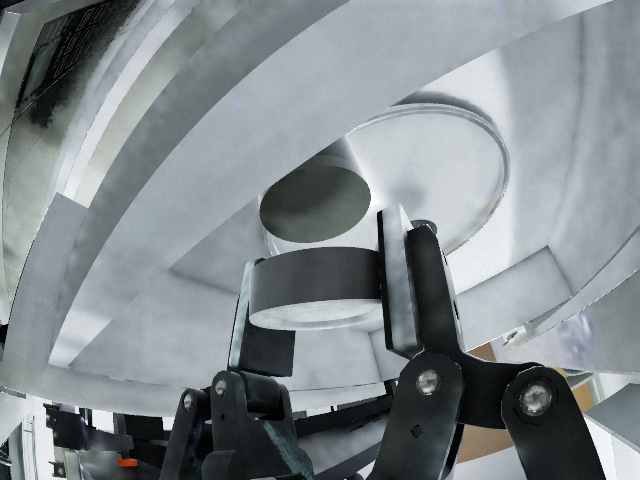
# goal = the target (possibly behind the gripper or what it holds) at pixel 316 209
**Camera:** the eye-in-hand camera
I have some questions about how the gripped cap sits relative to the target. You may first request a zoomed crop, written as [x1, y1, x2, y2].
[180, 120, 430, 370]
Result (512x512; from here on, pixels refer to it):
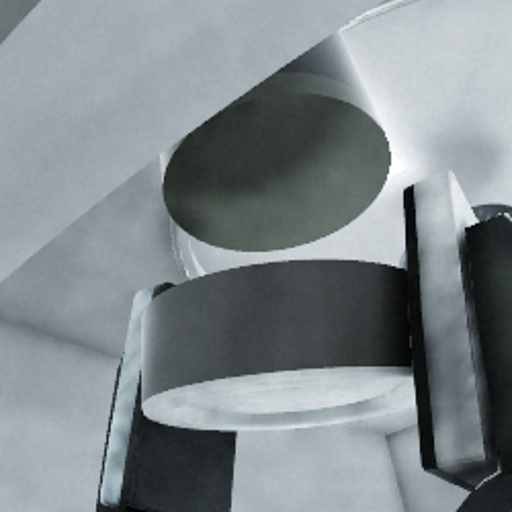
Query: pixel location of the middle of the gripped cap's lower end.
x=289, y=318
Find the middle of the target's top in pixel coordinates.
x=279, y=184
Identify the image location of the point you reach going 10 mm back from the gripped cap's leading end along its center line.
x=295, y=388
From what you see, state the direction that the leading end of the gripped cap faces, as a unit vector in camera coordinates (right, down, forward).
[-0.08, -0.90, 0.43]
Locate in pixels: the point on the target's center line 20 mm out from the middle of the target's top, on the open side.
x=302, y=280
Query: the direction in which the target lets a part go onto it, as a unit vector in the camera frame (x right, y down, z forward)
[-0.19, -0.80, 0.57]
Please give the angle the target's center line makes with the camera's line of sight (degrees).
49
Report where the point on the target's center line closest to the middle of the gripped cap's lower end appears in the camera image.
x=313, y=327
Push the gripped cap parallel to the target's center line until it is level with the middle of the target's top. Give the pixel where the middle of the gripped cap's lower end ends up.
x=257, y=171
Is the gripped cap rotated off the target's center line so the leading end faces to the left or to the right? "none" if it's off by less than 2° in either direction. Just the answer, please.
right
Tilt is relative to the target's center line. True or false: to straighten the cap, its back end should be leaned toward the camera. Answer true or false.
true
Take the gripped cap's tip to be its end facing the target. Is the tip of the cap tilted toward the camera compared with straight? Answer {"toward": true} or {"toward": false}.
{"toward": true}
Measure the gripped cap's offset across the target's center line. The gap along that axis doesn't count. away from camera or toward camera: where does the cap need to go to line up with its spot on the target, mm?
away from camera, 4.4 mm
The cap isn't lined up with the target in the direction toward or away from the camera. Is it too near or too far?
Too near
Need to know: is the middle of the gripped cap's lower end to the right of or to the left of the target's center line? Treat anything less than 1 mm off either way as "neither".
left
